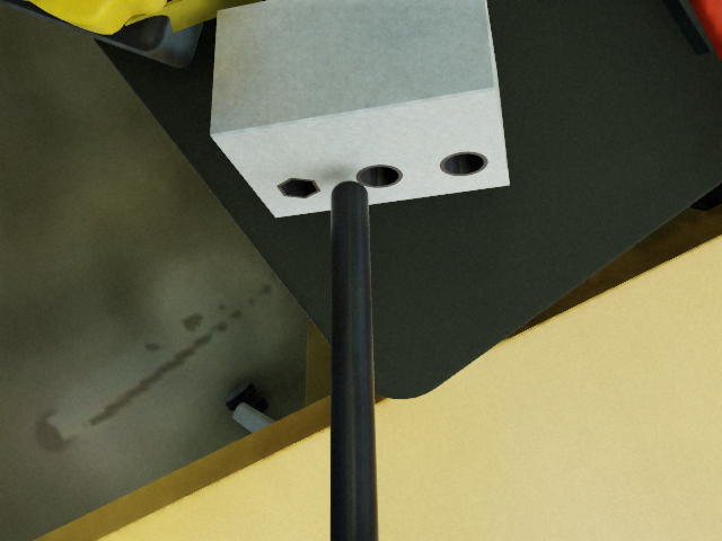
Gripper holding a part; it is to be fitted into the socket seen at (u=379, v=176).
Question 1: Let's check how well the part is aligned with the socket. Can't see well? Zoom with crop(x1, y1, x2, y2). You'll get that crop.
crop(240, 110, 440, 310)
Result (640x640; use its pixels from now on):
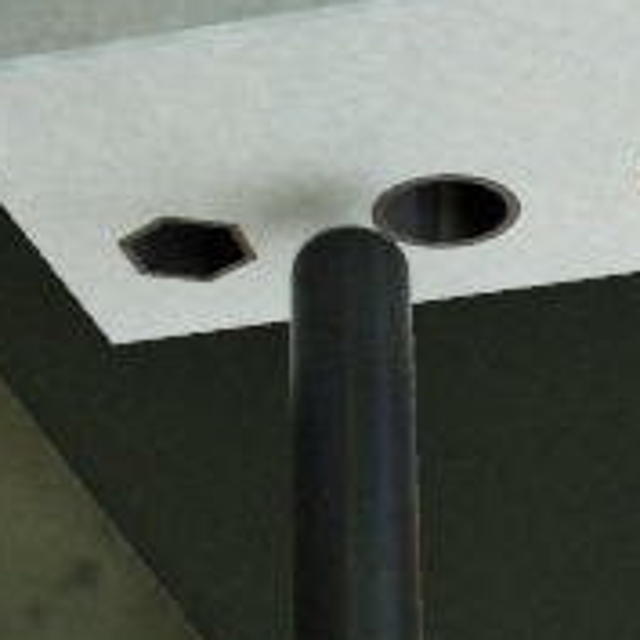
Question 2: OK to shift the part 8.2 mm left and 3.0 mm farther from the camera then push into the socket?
Not yet. That move goes the wrong way. Swing the part's back end 10° farther from the camera, pivoting on its leading end. Shift the part 8.2 mm right and 3.0 mm farther from the camera. Then guide it straight in.
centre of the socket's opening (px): (445, 212)
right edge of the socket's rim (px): (508, 210)
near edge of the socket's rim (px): (445, 180)
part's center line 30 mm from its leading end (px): (354, 552)
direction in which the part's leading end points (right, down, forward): [-0.02, -0.84, 0.54]
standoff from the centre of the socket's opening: 4.9 mm
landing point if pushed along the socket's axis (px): (349, 197)
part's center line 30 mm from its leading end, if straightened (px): (357, 582)
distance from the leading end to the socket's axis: 8.7 mm
